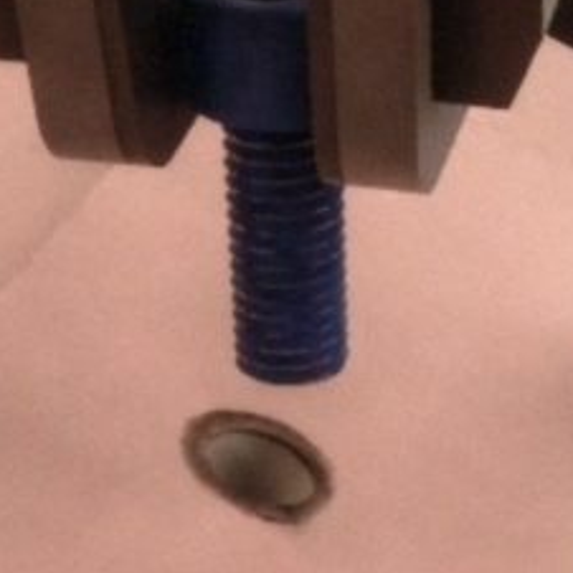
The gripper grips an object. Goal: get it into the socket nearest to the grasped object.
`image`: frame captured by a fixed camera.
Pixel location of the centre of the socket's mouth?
[261, 465]
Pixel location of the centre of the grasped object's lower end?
[292, 362]
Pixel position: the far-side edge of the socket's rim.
[274, 434]
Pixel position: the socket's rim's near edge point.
[247, 497]
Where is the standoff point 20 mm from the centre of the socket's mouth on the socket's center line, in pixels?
[352, 259]
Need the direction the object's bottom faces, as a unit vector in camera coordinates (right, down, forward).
[-0.05, 0.82, 0.57]
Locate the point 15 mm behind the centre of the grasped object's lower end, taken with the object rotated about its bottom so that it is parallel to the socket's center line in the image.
[365, 196]
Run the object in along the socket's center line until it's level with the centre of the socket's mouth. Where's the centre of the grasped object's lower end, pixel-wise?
[241, 479]
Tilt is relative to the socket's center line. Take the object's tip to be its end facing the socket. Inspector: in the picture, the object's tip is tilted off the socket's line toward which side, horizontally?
Right
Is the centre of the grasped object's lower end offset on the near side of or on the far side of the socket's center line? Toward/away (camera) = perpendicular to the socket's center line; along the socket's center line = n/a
Near side
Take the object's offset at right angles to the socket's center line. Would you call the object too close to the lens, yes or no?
Yes
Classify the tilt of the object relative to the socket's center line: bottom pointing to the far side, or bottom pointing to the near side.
Near side
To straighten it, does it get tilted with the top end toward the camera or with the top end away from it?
Top toward
